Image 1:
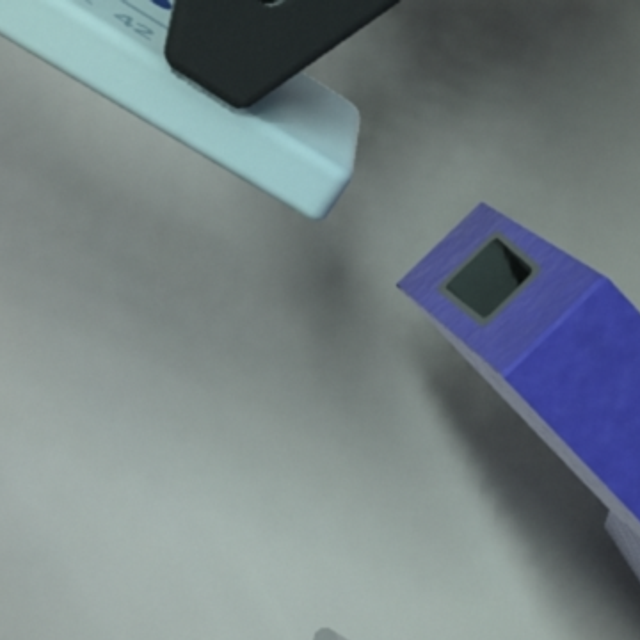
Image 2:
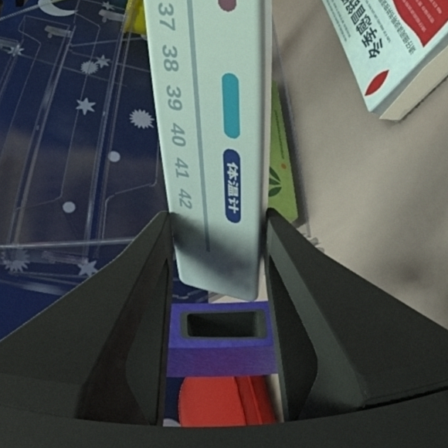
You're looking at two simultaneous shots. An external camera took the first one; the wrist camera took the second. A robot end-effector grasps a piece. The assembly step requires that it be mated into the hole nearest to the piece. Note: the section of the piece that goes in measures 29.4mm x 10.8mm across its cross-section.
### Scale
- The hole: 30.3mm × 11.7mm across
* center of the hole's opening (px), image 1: (490, 276)
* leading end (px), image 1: (346, 168)
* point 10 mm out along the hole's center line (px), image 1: (448, 232)
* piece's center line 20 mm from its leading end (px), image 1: (237, 101)
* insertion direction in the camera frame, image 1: [0.68, 0.69, 0.25]
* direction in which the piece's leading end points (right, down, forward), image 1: [0.84, 0.49, 0.23]
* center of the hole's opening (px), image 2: (223, 325)
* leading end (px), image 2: (221, 286)
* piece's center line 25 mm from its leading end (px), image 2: (219, 234)
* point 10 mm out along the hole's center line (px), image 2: (222, 317)
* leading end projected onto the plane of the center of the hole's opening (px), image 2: (223, 315)
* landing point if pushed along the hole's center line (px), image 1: (468, 297)
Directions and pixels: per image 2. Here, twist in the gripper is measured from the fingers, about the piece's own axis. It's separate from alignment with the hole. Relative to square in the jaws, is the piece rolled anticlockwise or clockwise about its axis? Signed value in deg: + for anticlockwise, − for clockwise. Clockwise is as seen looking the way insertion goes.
-19
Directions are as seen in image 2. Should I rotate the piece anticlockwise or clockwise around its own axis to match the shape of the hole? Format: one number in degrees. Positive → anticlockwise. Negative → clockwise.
19
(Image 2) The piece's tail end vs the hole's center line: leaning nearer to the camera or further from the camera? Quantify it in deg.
further, 15°
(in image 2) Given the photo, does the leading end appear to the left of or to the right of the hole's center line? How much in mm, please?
right, 0.3 mm
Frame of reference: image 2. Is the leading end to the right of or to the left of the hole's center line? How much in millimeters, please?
right, 0.3 mm
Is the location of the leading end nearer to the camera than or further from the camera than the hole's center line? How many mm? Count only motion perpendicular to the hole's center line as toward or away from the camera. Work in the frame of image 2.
further, 4.7 mm
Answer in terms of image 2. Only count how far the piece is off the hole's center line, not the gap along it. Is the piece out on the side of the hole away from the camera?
Yes
